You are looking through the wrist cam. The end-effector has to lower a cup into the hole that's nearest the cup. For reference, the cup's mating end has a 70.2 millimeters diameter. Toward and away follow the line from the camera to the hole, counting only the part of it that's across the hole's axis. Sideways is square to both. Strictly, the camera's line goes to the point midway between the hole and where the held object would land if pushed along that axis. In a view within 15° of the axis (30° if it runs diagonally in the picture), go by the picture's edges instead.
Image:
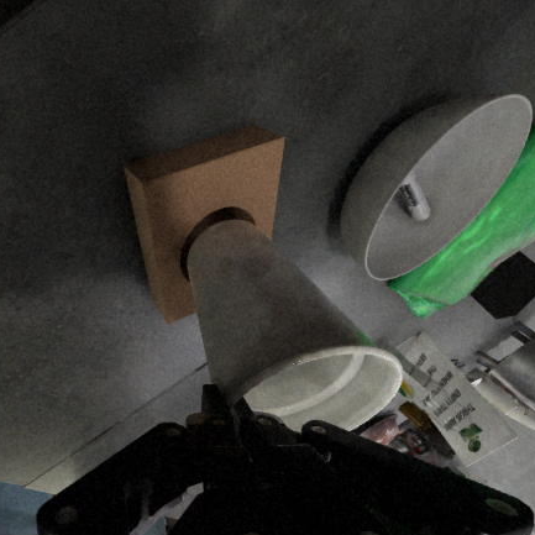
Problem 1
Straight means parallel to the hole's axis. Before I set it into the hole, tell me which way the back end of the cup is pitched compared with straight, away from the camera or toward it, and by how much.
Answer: Toward the camera by 12°
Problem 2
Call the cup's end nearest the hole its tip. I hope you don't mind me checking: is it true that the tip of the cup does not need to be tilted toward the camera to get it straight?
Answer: No
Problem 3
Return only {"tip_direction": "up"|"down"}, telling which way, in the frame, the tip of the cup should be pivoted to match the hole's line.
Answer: {"tip_direction": "down"}
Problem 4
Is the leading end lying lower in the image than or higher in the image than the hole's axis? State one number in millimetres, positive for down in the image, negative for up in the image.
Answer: 0
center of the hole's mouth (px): (219, 250)
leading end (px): (225, 256)
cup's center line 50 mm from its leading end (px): (245, 293)
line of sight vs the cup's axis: 36°
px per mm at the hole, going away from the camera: 0.8
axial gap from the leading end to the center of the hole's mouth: 11 mm
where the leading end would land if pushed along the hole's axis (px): (218, 250)
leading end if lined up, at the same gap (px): (226, 256)
